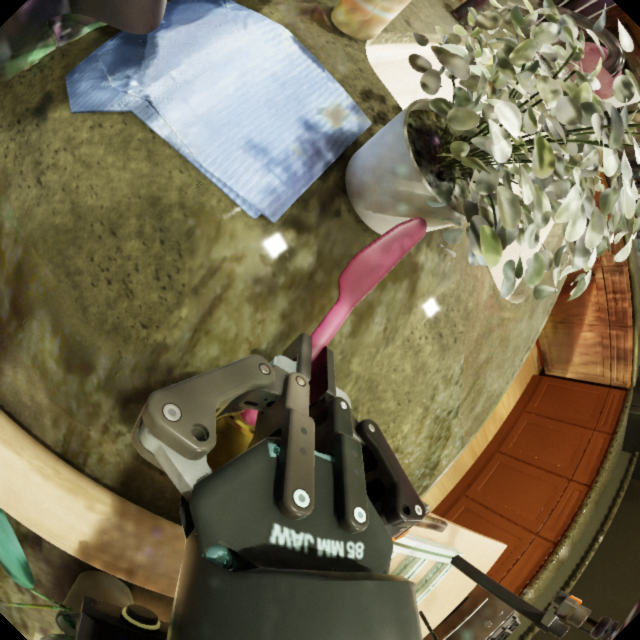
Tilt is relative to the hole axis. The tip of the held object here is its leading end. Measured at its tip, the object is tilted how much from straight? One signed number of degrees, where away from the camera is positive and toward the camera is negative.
+12°
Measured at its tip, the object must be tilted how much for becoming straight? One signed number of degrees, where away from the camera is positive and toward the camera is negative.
-12°
